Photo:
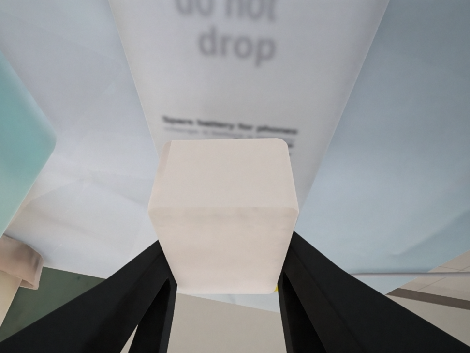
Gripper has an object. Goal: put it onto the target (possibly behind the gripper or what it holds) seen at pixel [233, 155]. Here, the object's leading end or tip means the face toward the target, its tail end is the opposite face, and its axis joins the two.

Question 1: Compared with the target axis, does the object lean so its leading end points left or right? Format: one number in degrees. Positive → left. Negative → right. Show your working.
Leading end at (225, 198)
20 mm back along its center line: (224, 255)
If it were straight, that would be at (213, 255)
The difference has a component of 9.9 px right
At about 3.48 px/mm, that's 9.9 / 3.48 = 2.8 mm
Its tail end leans asin(2.8 / 20) = 8° that way, so its leading end points left
So: 8
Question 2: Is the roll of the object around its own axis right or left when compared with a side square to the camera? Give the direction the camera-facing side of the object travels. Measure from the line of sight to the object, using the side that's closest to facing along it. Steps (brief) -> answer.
Across its leading end, its midline runs from (175, 198) to (276, 198)
Square to the camera, that would run from (175, 197) to (276, 200)
So it's rolled about 3° left
So: Left
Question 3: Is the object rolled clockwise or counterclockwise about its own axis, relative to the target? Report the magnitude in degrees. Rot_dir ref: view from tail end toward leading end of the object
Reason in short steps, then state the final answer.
Across its leading end, its midline runs from (175, 198) to (276, 198)
Matched to the target, that would run from (175, 198) to (276, 199)
So it's rolled about 2° counterclockwise
So: Counterclockwise, 2°
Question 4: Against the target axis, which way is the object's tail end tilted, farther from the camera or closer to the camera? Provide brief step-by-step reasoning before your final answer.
Leading end at (225, 198)
20 mm back along its center line: (224, 255)
If it were straight, that would be at (213, 255)
The difference has a component of 1.9 px closer to the camera
At about 1.3 px/mm, that's 1.9 / 1.3 = 1.5 mm
Its tail end leans asin(1.5 / 20) = 4° that way, so its leading end points farther from the camera
So: Closer
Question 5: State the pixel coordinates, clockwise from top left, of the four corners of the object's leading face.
(157, 137), (288, 135), (269, 237), (187, 237)
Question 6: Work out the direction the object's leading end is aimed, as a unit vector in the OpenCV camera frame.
[0.03, -0.77, 0.63]
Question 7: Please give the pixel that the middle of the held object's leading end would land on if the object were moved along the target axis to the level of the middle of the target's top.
(234, 154)
